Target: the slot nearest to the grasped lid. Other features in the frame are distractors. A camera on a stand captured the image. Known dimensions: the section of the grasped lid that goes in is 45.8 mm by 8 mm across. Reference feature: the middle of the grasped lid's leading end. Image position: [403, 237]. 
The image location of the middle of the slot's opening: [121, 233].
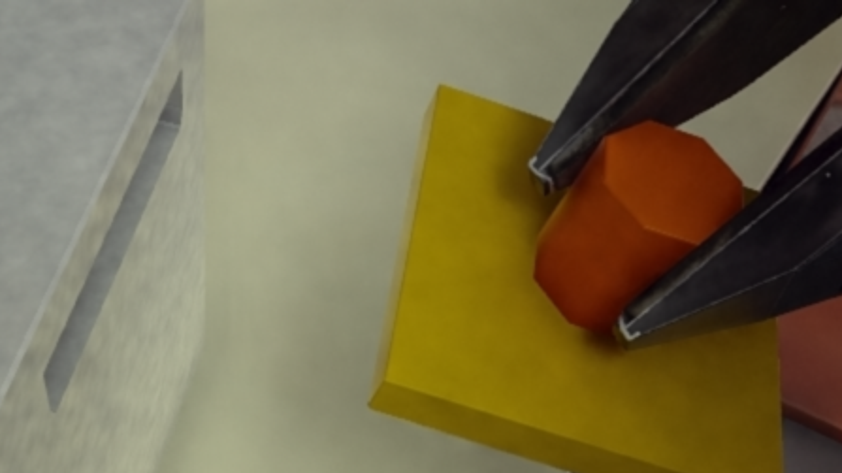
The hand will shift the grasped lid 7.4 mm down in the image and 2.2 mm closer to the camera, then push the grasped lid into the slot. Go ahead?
Not yet. Swing the grasped lid's back end 4° up in the image and 10° closer to the camera, pivoting on its leading end. Then make that move, and push it straight in.
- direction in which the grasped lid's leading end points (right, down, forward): [-0.95, -0.30, -0.10]
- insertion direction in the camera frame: [-0.97, -0.24, 0.09]
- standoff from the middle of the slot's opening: 32.4 mm
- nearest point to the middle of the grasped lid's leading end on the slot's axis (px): [387, 299]
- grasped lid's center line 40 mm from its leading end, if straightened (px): [743, 320]
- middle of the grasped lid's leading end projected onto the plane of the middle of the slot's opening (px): [139, 173]
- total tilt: 11°
